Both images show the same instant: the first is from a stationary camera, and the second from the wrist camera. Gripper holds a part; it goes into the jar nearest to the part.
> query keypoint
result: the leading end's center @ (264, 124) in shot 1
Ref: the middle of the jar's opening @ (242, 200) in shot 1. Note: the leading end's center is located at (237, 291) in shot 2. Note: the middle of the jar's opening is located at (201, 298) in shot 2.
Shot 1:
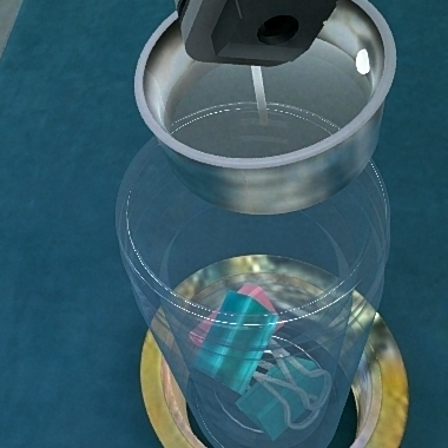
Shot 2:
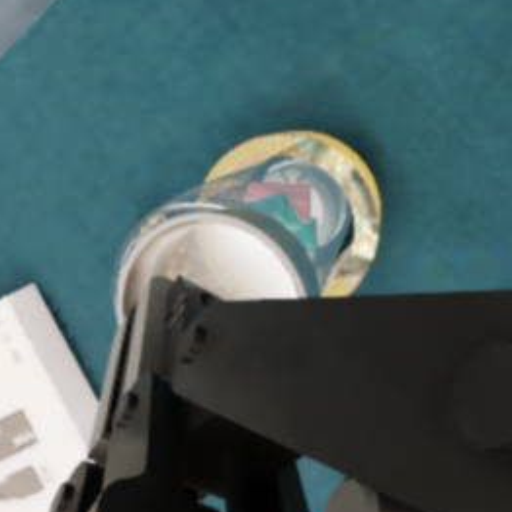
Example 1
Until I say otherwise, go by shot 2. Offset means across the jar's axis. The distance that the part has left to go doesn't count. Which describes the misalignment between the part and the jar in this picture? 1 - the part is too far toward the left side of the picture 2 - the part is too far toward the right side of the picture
2
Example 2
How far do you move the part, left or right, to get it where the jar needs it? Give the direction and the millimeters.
14.2 mm left
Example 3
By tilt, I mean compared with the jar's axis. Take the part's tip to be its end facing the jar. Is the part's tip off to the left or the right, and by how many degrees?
The right, 3.1°
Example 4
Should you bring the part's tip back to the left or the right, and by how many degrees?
The left, 3.1°
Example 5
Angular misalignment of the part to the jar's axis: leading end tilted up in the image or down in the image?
down
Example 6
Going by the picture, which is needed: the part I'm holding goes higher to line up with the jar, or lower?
lower
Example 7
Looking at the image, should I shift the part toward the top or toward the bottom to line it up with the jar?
Shift it toward the bottom of the image.
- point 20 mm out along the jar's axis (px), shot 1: (238, 152)
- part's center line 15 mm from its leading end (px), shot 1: (258, 82)
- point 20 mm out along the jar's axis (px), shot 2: (176, 321)
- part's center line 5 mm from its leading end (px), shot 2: (231, 296)
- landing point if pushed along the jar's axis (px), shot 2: (246, 281)
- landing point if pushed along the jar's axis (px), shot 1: (265, 148)
